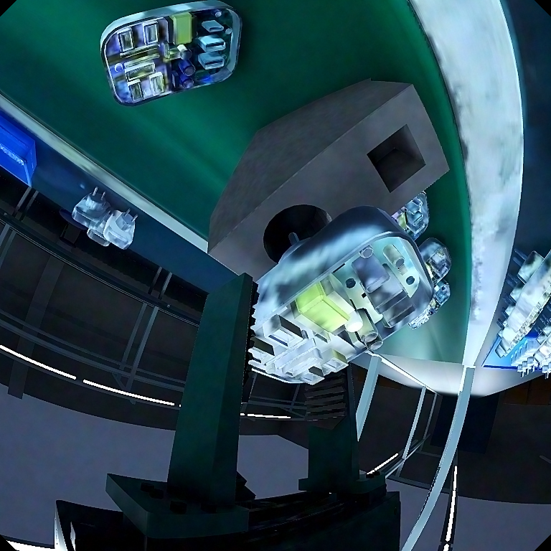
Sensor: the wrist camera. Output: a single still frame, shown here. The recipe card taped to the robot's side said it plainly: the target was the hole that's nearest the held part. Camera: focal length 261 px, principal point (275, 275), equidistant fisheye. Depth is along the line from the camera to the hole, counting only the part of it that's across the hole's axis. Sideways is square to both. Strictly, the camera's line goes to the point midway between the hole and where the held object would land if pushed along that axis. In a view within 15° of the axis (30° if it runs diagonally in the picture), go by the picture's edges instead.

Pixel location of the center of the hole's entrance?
(299, 237)
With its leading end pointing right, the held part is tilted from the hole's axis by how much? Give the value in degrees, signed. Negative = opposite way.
0
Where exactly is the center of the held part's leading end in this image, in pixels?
(302, 244)
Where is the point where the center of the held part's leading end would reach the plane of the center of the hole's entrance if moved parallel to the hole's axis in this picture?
(302, 243)
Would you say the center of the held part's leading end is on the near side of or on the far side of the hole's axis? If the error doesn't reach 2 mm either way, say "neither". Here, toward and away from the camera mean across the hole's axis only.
Far side
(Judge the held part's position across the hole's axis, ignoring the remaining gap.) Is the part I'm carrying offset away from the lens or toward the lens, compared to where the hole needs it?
It's offset away from the lens.
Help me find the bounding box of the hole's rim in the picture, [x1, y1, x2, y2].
[263, 204, 334, 266]
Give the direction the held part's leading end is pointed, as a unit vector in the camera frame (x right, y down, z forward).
[-0.17, -0.64, 0.75]
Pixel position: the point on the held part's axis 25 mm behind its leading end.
(315, 273)
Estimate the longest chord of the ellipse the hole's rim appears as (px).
73 px
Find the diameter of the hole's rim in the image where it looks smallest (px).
60 px
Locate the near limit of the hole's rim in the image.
(286, 207)
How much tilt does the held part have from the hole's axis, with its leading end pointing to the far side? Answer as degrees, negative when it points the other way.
0
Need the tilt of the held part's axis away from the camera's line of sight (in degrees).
37 deg
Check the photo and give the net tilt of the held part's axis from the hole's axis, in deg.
0 deg
